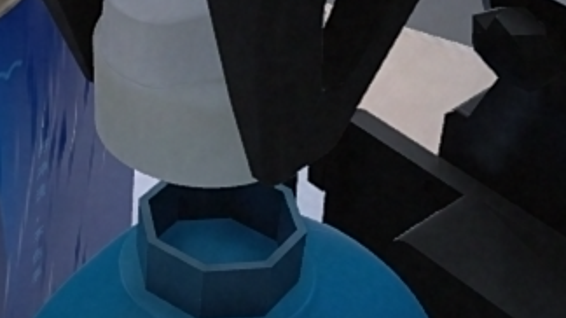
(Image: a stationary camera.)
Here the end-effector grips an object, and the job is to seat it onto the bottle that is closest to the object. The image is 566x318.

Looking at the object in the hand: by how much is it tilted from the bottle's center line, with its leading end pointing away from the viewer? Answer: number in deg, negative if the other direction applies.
-1
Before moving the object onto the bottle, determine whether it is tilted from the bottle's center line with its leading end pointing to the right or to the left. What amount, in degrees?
Right, 1 degree
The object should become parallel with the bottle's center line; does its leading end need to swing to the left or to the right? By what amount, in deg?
Left, 1 degree
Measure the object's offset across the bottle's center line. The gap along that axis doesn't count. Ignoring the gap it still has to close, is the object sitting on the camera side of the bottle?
Yes
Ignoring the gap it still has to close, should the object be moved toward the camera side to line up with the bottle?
No
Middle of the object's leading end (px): x=203, y=118
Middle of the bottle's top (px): x=221, y=214
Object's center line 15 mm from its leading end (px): x=210, y=30
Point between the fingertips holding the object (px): x=205, y=113
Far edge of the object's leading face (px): x=210, y=59
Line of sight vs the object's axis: 54 degrees
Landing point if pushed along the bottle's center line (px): x=194, y=220
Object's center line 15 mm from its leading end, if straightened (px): x=211, y=31
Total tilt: 1 degree
